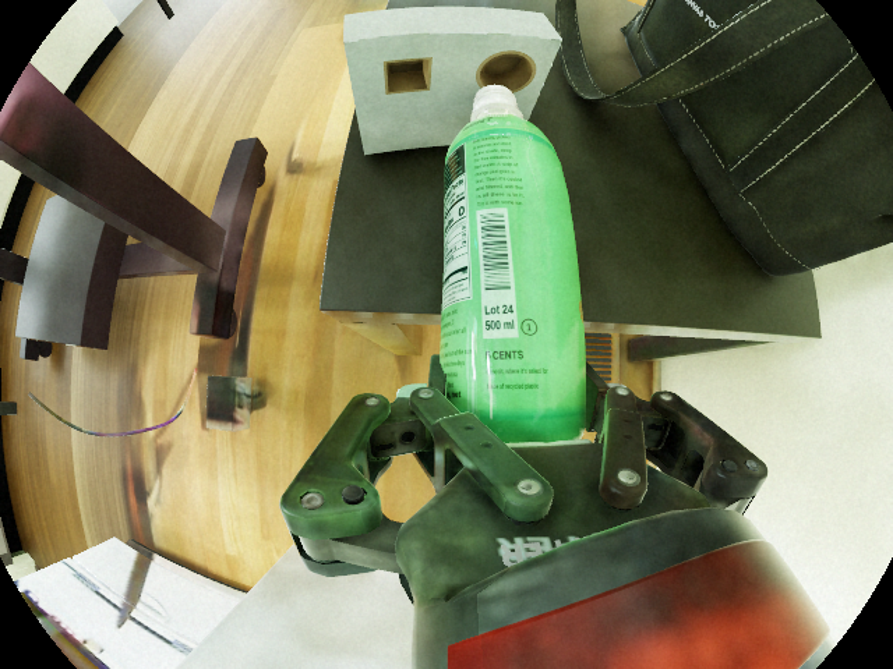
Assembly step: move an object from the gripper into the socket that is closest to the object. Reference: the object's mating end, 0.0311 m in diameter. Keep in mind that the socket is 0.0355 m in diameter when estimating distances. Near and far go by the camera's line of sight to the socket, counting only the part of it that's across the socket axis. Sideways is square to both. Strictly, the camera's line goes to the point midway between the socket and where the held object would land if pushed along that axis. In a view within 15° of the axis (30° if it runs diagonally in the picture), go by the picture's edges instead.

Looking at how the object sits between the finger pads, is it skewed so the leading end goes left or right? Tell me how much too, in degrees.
1° left
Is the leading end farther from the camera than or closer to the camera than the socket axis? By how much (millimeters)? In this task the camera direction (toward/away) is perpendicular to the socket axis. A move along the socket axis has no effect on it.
8 mm farther
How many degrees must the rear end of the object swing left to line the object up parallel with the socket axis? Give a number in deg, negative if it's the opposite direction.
-9
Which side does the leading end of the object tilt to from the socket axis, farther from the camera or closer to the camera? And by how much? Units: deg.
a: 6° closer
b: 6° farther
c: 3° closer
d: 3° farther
b
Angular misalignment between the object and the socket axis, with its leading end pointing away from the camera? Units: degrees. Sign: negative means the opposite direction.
6
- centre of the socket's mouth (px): [506, 73]
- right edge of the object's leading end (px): [512, 94]
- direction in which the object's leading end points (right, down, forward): [0.01, -0.98, 0.17]
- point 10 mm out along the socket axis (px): [510, 83]
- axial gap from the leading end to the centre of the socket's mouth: 12 mm
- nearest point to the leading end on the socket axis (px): [511, 84]
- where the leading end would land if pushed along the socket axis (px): [490, 87]
